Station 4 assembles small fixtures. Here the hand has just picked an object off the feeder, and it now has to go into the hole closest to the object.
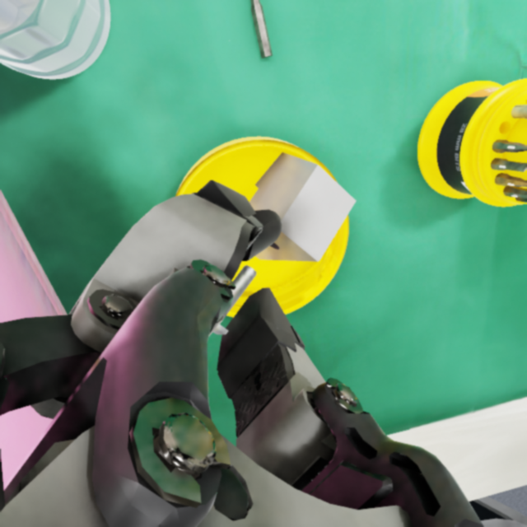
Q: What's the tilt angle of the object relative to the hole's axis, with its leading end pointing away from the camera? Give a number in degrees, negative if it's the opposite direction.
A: -1
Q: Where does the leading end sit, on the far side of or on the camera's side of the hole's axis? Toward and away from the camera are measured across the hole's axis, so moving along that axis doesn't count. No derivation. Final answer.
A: Camera's side
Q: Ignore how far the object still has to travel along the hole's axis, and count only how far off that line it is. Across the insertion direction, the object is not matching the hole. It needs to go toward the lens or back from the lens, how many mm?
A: Back from the lens, 4.6 mm.
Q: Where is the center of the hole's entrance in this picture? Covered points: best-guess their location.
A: x=271, y=244
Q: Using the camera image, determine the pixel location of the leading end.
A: x=251, y=268
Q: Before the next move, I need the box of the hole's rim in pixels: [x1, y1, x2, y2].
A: [263, 238, 279, 249]
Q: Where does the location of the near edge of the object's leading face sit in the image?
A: x=252, y=267
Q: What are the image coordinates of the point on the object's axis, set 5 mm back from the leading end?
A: x=242, y=281
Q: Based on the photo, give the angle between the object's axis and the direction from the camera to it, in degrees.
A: 81
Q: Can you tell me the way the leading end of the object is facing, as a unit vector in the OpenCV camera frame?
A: [0.58, -0.79, 0.19]
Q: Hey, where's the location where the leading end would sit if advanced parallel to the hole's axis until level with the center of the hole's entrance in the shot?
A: x=270, y=239
